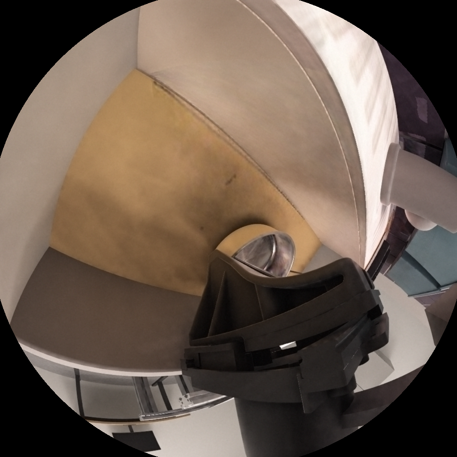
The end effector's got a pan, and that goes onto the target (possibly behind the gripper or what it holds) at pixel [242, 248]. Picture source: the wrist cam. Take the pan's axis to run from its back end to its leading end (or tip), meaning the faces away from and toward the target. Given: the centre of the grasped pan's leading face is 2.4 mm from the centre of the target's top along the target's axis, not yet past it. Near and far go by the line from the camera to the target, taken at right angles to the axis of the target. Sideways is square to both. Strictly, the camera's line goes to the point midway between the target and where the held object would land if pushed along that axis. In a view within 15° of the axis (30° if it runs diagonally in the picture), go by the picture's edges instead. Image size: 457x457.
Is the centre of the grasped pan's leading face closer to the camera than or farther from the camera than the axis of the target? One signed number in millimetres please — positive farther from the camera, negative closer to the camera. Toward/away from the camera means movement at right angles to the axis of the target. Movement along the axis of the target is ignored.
13.5
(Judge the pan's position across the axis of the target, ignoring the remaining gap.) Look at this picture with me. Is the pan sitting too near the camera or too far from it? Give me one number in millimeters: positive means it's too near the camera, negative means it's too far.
-13.5 mm
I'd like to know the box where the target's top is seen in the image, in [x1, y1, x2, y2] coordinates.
[48, 67, 322, 305]
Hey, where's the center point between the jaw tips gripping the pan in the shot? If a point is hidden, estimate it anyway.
[217, 253]
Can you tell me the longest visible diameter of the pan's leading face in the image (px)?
76 px
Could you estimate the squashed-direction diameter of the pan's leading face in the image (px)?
50 px
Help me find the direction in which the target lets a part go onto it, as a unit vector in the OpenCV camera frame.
[-0.46, -0.43, 0.78]
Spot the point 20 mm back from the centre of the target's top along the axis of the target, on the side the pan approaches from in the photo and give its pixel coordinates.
[252, 258]
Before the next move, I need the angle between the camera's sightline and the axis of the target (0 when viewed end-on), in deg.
47°
